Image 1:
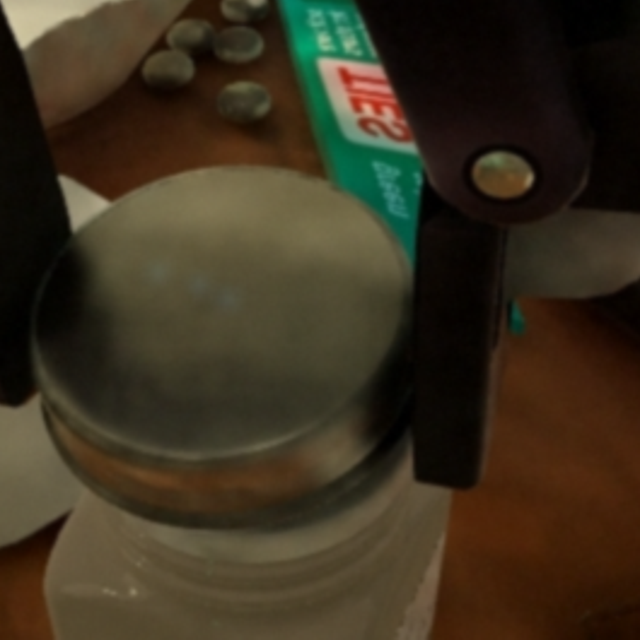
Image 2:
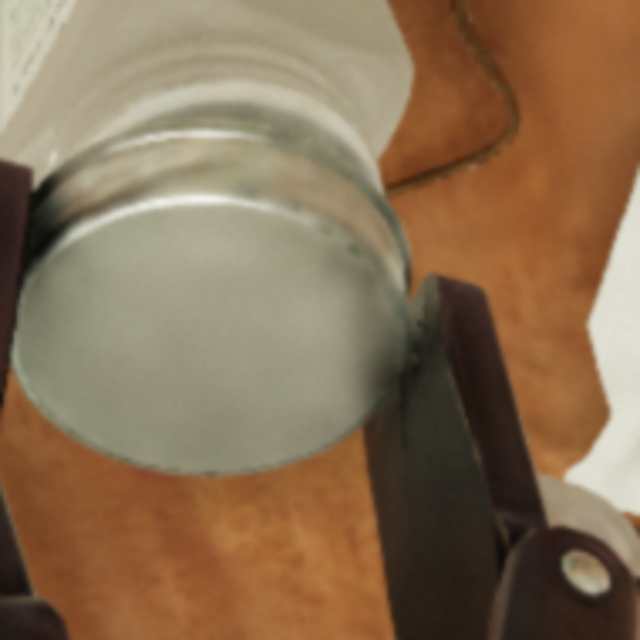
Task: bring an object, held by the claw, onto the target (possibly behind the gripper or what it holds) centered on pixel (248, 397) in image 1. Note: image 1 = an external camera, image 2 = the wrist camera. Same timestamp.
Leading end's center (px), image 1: [230, 359]
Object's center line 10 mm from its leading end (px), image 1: [217, 303]
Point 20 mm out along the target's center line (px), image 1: [243, 269]
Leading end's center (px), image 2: [208, 274]
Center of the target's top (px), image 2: [219, 246]
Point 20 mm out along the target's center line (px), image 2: [239, 359]
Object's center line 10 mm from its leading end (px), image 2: [206, 339]
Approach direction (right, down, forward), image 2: [-0.08, -0.52, 0.85]
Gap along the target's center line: 5.9 mm
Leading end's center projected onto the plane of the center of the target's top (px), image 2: [203, 243]
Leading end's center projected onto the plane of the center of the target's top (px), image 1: [231, 394]
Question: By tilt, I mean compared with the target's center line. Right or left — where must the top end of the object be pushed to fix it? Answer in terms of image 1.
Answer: It must be pushed to the right.
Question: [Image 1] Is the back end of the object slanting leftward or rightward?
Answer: It slants leftward.
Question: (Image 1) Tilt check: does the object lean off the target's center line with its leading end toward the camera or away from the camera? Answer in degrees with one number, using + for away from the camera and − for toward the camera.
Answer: 7
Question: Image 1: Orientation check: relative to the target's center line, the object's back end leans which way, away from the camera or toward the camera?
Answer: Toward
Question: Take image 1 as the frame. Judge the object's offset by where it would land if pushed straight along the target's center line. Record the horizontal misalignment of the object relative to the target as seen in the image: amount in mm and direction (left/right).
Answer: 1.9 mm left
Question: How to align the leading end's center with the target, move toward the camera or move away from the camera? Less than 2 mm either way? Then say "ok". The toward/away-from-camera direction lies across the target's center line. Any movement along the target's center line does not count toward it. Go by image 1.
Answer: ok
